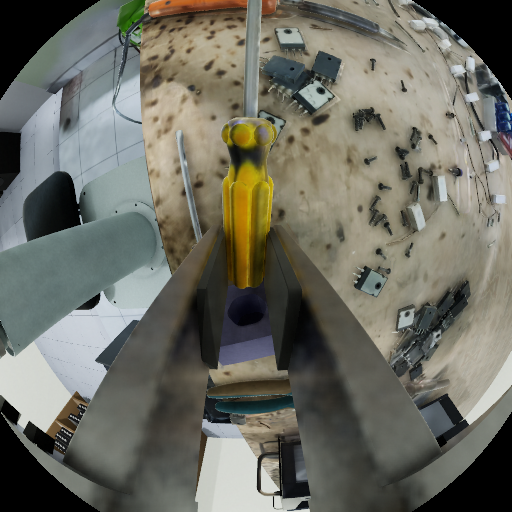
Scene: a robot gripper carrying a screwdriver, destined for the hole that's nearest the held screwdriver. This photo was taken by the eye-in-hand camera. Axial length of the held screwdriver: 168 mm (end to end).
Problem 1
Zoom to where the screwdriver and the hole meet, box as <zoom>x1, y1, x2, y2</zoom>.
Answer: <zoom>100, 110, 340, 350</zoom>
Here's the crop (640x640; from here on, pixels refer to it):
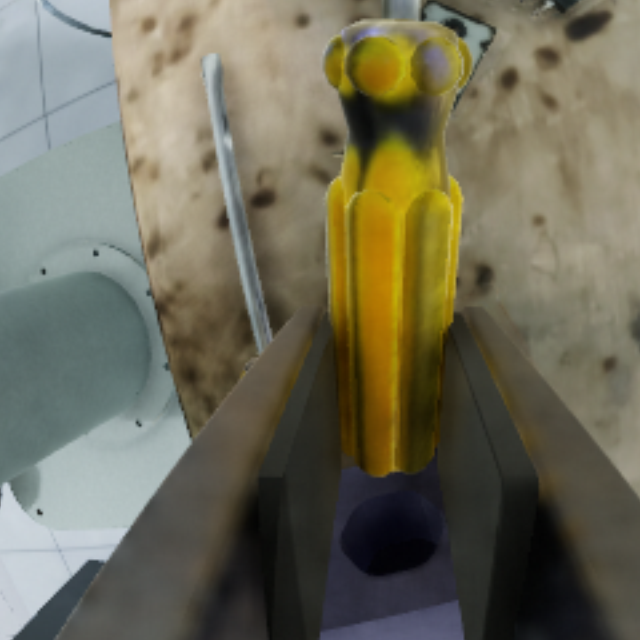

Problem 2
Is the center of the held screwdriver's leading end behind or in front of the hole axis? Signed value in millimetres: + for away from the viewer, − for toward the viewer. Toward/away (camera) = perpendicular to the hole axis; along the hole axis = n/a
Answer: 9.4

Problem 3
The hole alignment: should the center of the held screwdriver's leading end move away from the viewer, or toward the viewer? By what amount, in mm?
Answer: 9.4 mm toward

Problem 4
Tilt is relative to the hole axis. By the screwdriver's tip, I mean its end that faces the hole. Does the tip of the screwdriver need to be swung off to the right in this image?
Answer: Yes.

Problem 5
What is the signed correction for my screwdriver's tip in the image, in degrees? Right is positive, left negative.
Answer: 12.6°

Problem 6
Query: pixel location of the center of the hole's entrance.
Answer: [391, 530]

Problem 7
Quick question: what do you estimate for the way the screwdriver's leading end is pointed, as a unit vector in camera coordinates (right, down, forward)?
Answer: [-0.04, 0.79, 0.61]

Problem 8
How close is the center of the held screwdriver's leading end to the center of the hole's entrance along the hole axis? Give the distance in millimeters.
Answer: 10.8 mm

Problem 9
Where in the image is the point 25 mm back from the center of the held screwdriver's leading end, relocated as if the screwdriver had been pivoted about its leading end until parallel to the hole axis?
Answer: [355, 335]

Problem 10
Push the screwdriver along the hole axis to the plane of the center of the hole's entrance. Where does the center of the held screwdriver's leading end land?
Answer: [401, 488]

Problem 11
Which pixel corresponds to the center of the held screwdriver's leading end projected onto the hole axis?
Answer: [377, 492]
